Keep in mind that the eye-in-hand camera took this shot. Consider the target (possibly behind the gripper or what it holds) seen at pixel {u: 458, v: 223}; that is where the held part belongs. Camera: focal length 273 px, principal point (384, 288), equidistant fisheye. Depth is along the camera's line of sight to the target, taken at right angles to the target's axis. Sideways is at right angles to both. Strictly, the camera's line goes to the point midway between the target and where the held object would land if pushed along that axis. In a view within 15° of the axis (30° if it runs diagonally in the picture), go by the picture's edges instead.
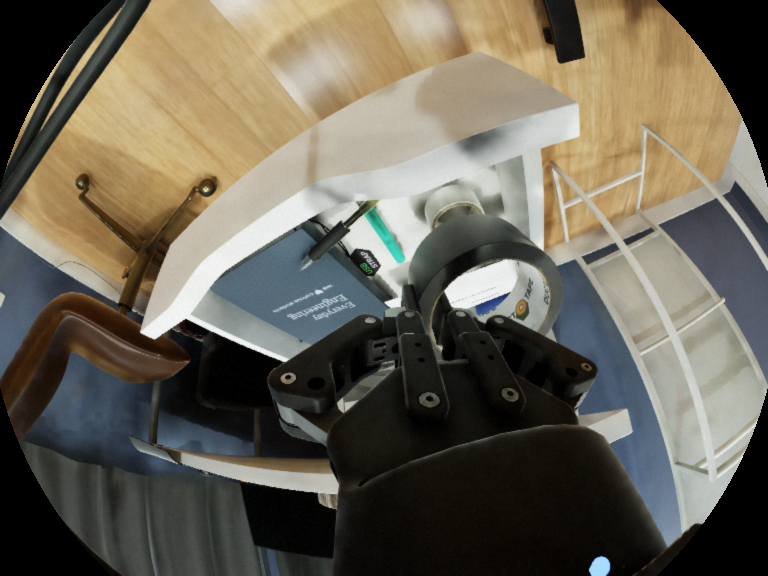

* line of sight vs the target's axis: 48 degrees

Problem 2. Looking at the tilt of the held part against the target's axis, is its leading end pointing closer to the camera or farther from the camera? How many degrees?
farther, 24 degrees

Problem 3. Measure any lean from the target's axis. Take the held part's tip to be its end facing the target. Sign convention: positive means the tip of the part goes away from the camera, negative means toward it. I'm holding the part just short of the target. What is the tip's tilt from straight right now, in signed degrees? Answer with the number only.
24

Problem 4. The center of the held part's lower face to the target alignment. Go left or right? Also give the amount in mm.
right, 4.4 mm

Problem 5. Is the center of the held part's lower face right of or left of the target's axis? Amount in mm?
left, 4.4 mm

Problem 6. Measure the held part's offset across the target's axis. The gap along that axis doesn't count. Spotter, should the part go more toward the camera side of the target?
Yes

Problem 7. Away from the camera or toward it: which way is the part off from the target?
away
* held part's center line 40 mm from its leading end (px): (489, 308)
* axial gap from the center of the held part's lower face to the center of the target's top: 48.4 mm
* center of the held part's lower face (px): (472, 276)
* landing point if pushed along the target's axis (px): (455, 229)
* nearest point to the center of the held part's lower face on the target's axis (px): (476, 270)
